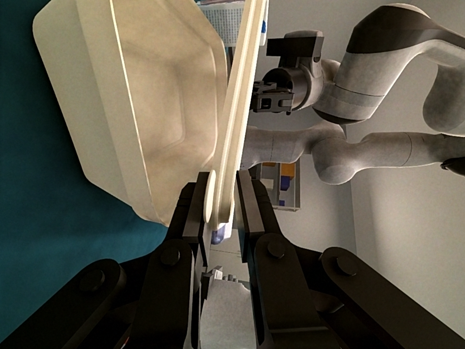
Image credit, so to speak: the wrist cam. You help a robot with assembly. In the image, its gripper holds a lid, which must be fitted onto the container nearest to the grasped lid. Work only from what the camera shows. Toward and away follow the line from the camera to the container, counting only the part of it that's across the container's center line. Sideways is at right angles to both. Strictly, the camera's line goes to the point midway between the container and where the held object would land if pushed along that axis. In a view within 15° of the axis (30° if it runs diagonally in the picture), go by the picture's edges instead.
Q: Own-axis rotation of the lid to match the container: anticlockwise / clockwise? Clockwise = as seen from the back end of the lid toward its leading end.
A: clockwise

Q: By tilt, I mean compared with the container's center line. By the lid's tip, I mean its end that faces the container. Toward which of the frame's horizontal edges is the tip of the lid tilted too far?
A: Toward the top edge

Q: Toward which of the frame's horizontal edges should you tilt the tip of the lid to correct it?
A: Toward the bottom edge

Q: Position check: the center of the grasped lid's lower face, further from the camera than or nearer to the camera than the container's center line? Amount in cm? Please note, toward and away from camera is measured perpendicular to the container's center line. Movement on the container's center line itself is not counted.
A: Can't tell exactly from this view: somewhere between 1.80 cm nearer and 0.50 cm nearer. A closer look or another angle would help.

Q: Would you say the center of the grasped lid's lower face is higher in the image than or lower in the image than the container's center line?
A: higher

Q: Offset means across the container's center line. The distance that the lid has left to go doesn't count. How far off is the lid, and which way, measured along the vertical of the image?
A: 3.1 mm toward the top

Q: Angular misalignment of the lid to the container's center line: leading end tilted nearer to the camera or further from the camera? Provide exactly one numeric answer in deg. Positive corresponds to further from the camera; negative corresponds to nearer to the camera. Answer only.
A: -4

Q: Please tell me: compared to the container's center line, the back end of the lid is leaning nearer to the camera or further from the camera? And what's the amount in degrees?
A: further, 4°

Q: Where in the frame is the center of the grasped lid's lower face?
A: [237, 108]

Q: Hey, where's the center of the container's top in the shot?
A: [206, 111]

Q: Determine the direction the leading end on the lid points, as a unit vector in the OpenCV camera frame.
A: [-0.99, -0.16, 0.04]

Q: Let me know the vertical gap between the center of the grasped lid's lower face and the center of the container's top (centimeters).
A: 2.84 cm

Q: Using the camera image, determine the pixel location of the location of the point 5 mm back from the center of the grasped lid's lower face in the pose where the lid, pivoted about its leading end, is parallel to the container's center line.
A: [243, 108]

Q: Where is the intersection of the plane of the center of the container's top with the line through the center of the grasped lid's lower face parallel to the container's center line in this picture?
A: [204, 107]
